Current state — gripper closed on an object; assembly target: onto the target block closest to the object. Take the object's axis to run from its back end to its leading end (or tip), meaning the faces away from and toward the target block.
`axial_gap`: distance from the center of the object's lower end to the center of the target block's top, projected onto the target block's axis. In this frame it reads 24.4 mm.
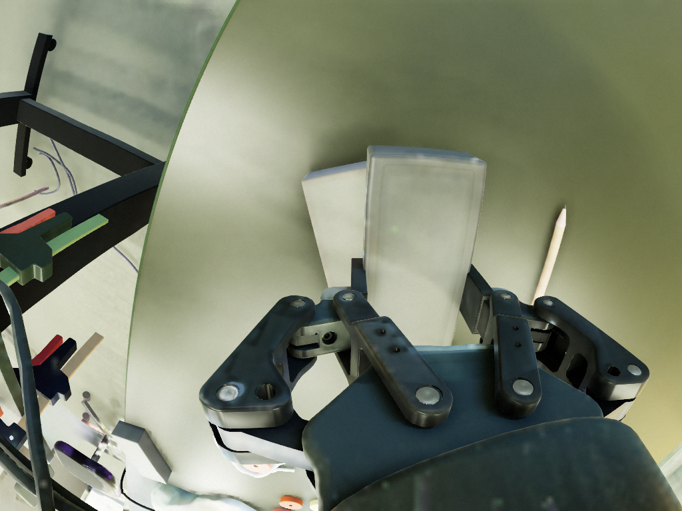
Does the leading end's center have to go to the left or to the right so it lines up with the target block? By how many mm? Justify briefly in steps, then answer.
Leading end at (407, 262), target block at (361, 268)
Gap along the axis ≈ 24.4 mm
Pushed straight on, it lands at (401, 245)
Its miss has a component of 43.2 px to the right
Scale that way ≈ 1.59 px/mm
Offset = 43.2 / 1.59 = 27.2 mm
=> 27.2 mm left
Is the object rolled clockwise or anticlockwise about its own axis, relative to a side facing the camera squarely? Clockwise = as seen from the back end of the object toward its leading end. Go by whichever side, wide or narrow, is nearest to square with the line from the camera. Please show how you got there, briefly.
Across its leading end, its midline runs from (362, 260) to (450, 263)
Square to the camera, that would run from (364, 274) to (449, 249)
So it's rolled about 21° clockwise
=> Clockwise
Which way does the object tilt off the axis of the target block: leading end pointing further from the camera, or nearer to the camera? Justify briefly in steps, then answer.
If it were straight, the object would be seen about 27° from end-on
It's seen about 29° from end-on
Its back end leans 29 - 27 = 2° further from the camera, so its leading end points nearer to the camera
=> Nearer
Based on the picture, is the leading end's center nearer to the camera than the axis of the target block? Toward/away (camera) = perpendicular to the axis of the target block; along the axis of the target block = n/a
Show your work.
Leading end at (407, 262), target block at (361, 268)
Gap along the axis ≈ 24.4 mm
Pushed straight on, it lands at (401, 245)
Its miss has a component of 16.0 px nearer to the camera
Scale that way ≈ 1.44 px/mm
Offset = 16.0 / 1.44 = 11.1 mm
=> Yes
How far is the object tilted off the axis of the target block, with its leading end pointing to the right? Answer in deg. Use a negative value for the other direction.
0
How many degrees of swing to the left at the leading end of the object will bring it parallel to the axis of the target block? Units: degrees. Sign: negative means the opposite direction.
0
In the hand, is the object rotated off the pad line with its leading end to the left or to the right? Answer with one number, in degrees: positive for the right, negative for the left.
+1
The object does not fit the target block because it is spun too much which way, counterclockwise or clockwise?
clockwise
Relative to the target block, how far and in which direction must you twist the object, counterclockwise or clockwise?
Twist it 13° counterclockwise.
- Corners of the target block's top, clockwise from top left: (300, 181), (384, 165), (409, 337), (343, 347)
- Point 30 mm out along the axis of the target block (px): (362, 292)
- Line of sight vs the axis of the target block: 27 degrees
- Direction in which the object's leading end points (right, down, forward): [0.04, -0.44, 0.90]
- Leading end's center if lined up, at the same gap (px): (362, 287)
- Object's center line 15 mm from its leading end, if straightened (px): (411, 274)
